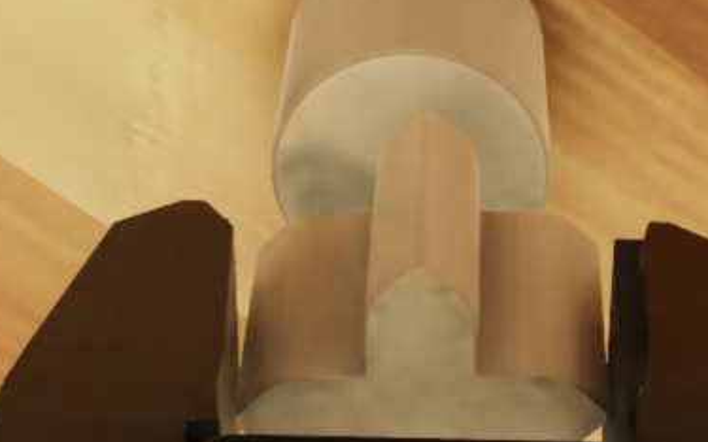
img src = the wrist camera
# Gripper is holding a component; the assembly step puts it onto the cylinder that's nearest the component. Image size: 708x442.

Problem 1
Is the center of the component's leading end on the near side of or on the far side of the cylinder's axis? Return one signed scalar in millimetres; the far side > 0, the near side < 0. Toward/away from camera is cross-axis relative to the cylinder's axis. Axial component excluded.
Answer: 1
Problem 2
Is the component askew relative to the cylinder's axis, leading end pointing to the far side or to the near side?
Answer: near side
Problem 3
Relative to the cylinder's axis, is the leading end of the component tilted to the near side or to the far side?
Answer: near side
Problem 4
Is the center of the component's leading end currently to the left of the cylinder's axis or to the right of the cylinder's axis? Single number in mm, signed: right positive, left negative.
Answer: 2
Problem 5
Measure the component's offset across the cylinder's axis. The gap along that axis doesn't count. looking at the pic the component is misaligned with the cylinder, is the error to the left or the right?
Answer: to the right
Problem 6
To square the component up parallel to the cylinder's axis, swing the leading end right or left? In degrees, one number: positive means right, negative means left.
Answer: 0
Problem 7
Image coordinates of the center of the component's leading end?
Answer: (427, 251)
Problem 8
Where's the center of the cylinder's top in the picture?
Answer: (410, 176)
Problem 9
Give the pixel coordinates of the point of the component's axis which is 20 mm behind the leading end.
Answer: (421, 386)
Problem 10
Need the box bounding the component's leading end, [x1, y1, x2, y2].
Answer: [249, 102, 606, 387]
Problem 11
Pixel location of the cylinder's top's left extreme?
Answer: (269, 170)
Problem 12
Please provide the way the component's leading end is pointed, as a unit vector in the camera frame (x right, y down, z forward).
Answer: [0.04, -0.57, 0.82]
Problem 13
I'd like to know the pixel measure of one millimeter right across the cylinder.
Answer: 9.7
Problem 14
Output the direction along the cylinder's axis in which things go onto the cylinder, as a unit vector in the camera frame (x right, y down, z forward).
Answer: [0.03, -0.48, 0.88]
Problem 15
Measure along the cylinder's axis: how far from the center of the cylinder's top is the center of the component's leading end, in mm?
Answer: 14 mm
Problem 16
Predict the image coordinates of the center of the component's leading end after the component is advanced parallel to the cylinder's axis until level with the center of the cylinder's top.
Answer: (429, 182)
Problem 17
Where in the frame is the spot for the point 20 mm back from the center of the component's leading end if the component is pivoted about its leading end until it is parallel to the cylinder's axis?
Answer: (423, 368)
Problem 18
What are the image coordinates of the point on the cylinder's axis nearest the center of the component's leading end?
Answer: (406, 245)
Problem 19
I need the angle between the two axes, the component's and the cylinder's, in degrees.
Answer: 6 degrees
